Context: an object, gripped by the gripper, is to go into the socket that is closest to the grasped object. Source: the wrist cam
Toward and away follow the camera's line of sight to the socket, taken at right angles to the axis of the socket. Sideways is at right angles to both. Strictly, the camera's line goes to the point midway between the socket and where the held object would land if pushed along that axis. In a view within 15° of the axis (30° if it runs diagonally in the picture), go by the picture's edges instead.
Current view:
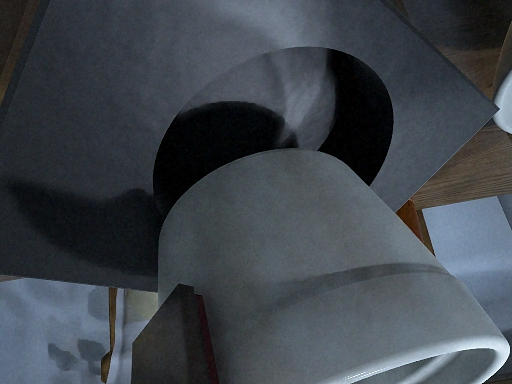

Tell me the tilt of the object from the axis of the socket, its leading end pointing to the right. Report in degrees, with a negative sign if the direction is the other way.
+3
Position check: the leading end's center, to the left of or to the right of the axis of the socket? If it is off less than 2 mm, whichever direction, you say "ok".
left
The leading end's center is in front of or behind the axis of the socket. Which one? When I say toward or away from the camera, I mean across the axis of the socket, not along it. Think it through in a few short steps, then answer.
Leading end at (261, 224), socket at (281, 170)
Gap along the axis ≈ 3.0 mm
Pushed straight in, it lands at (259, 218)
Its miss has a component of 32.1 px away from the viewer
Scale that way ≈ 1.99 px/mm
Offset = 32.1 / 1.99 = 16.1 mm
=> behind
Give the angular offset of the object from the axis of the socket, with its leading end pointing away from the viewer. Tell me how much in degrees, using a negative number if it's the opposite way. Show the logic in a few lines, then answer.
If it were straight, the object would be seen about 51° from end-on
It's seen about 54° from end-on
Its back end leans 54 - 51 = 3° away from the viewer, so its leading end points toward the viewer
=> -3
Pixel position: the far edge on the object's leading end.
(288, 266)
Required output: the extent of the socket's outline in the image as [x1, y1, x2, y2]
[152, 46, 392, 254]
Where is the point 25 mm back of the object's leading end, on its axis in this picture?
(286, 285)
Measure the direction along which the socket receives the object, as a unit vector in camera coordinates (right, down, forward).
[-0.32, -0.65, 0.69]
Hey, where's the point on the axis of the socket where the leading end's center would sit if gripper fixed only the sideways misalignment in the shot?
(284, 176)
